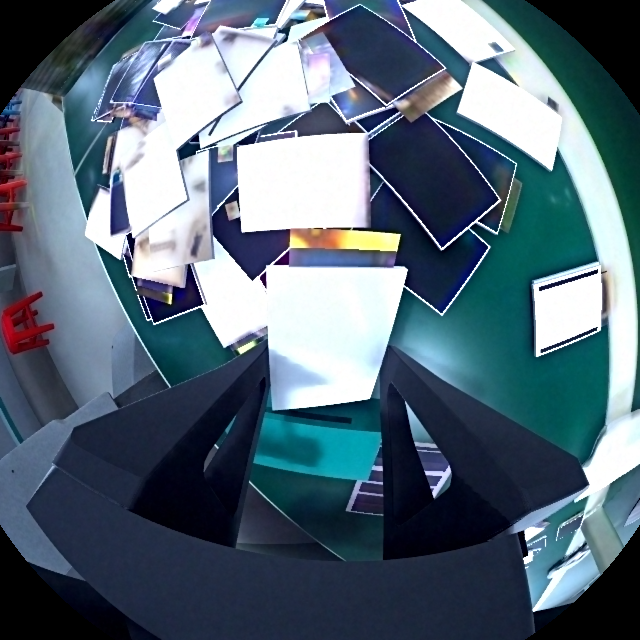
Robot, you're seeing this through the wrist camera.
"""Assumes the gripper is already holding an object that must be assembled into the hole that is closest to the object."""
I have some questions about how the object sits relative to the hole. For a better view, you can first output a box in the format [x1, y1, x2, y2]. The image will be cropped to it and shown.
[190, 170, 480, 460]
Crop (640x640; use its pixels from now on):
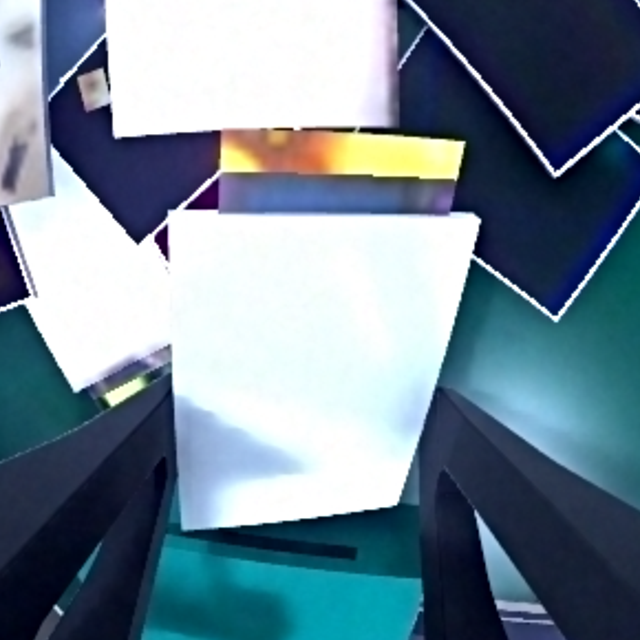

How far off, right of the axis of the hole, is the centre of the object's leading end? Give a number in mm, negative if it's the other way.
8.7

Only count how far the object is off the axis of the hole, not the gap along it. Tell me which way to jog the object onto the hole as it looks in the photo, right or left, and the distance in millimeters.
Left, 8.7 millimeters

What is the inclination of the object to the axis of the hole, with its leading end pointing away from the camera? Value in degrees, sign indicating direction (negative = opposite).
0.8

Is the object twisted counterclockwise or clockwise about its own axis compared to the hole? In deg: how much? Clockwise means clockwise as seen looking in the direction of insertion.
Counterclockwise, 22.2 degrees

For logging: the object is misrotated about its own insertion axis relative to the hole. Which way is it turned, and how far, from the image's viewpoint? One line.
counterclockwise 22.2 degrees

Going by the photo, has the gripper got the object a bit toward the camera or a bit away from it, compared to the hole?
A bit toward the camera, 1.9 mm.

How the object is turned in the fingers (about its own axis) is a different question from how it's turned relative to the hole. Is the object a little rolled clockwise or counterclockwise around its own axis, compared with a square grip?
Counterclockwise

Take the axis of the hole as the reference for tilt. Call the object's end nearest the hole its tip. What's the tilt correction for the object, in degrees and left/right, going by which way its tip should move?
6.8° right
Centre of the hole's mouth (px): [251, 541]
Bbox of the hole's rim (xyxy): [151, 519, 357, 560]
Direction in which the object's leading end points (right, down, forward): [-0.09, 0.83, 0.55]
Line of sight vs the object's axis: 38.4 degrees
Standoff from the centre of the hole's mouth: 10.6 mm
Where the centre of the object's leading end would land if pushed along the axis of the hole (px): [293, 545]
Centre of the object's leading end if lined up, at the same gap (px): [248, 511]
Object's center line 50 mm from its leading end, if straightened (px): [285, 295]
